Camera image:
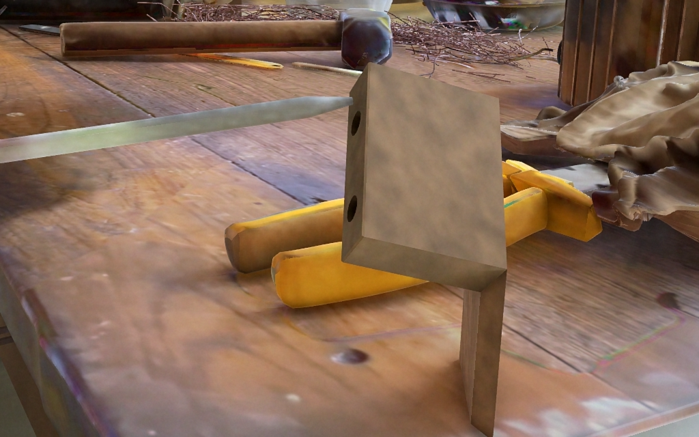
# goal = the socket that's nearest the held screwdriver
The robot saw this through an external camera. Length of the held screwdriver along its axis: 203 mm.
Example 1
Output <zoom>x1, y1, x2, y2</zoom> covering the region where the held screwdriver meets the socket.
<zoom>280, 0, 430, 150</zoom>
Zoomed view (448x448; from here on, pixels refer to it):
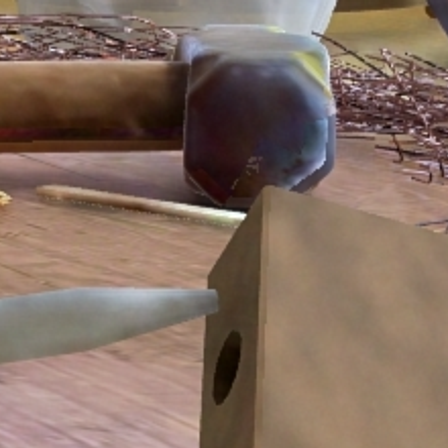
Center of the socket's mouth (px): [226, 367]
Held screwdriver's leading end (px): [216, 300]
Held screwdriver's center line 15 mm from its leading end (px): [45, 324]
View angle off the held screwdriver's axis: 76 deg
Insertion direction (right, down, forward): [0.93, 0.22, 0.29]
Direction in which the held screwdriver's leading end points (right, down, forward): [0.96, -0.16, 0.22]
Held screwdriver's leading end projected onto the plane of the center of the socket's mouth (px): [243, 308]
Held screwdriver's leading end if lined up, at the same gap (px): [199, 360]
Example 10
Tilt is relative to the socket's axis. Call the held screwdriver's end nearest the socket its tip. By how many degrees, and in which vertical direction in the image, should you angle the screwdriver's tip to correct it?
22° down
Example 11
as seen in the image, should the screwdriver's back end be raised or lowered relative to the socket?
it should be raised.
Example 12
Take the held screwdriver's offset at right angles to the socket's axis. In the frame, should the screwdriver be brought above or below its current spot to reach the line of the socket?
Below
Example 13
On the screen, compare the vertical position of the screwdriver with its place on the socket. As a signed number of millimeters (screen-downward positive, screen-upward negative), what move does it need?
+5.3 mm
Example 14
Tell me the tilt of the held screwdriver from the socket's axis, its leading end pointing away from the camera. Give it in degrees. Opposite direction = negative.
-1
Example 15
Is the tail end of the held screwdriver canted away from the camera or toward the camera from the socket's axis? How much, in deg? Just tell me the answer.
Away, 1 deg
